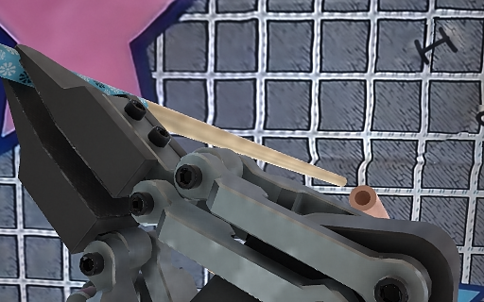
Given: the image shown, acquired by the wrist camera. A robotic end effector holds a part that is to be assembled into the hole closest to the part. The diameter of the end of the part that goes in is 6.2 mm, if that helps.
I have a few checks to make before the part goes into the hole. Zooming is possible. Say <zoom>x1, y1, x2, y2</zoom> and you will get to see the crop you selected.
<zoom>300, 120, 400, 220</zoom>
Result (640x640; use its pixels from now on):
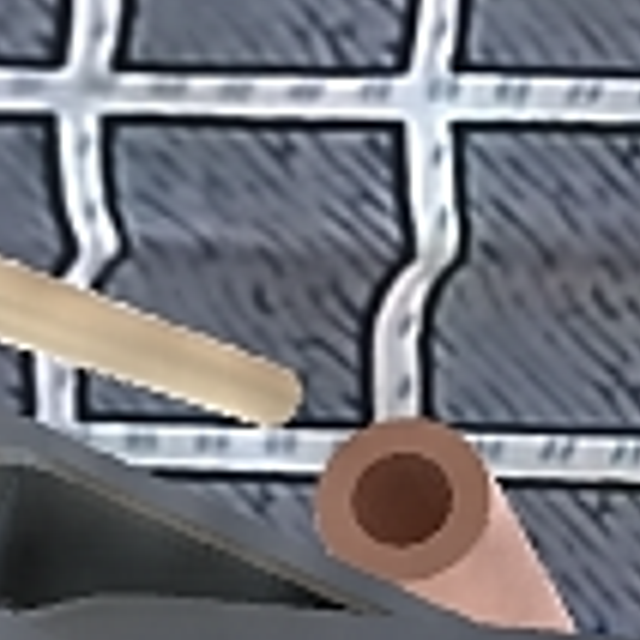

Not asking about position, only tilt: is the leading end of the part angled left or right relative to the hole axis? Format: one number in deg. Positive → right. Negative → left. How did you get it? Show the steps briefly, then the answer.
Leading end at (277, 397)
30 mm back along its center line: (119, 341)
If it were straight, that would be at (191, 267)
The difference has a component of 81.8 px left
At about 11.63 px/mm, that's 81.8 / 11.63 = 7.0 mm
Its tail end leans asin(7.0 / 30) = 13° that way, so its leading end points right
Final answer: 13

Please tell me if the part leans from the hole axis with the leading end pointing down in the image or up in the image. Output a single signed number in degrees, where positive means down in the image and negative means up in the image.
-10

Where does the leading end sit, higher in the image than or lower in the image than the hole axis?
higher
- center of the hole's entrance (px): (402, 499)
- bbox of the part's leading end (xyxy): [249, 367, 306, 428]
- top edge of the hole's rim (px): (396, 452)
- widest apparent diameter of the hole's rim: 103 px
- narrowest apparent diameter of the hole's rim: 93 px
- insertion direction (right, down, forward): [0.41, 0.42, 0.81]
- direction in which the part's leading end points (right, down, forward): [0.60, 0.21, 0.77]
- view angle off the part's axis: 28°
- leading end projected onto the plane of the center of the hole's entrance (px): (324, 468)
